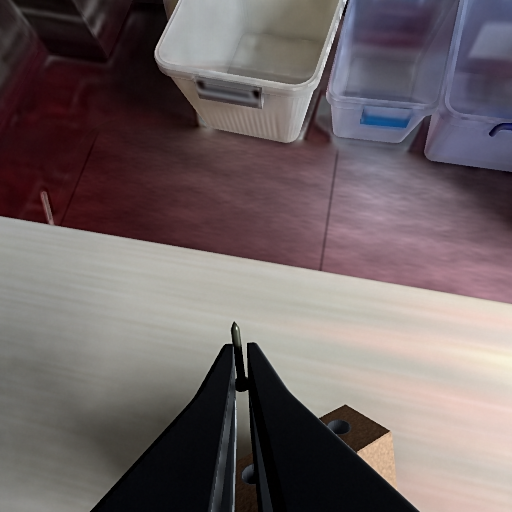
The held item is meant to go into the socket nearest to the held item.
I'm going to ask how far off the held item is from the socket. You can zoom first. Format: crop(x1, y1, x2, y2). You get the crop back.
crop(110, 272, 350, 512)
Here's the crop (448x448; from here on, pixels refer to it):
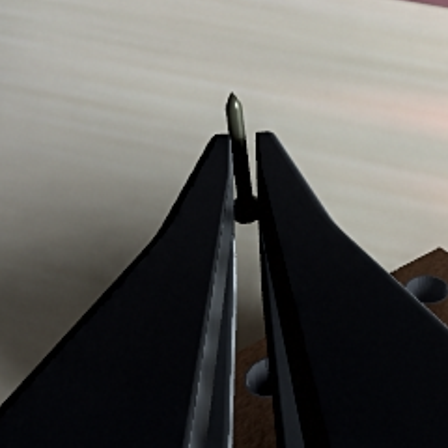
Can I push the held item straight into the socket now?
Not yet. Swing the held item's back end 18° further from the camera, pivoting on its leading end. Then guide it straight in.
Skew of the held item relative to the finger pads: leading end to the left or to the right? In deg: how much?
Right, 4°
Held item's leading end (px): [246, 210]
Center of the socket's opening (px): [270, 376]
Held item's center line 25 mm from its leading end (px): [231, 94]
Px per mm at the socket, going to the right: 5.5
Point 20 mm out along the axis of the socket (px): [255, 275]
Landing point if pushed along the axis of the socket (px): [271, 376]
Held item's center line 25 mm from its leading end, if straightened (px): [226, 74]
